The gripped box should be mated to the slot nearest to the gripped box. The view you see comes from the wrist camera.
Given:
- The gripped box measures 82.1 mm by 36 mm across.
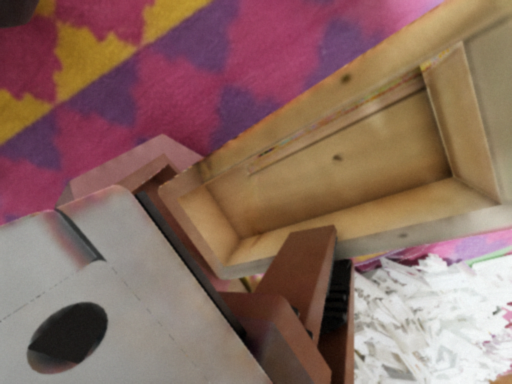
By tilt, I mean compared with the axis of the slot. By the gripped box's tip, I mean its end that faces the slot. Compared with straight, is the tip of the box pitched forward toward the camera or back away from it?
The tip is pitched forward toward the camera.

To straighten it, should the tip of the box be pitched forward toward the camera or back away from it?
The tip should be pitched back away from the camera.

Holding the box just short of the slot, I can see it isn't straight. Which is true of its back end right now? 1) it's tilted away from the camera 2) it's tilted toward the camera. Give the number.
1

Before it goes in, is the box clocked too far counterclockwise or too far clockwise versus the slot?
clockwise

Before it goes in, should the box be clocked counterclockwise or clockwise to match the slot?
counterclockwise

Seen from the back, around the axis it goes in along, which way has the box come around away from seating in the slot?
Clockwise

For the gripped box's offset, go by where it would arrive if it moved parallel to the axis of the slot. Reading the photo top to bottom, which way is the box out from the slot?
Toward the bottom

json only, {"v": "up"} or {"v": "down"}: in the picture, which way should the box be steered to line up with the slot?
{"v": "up"}
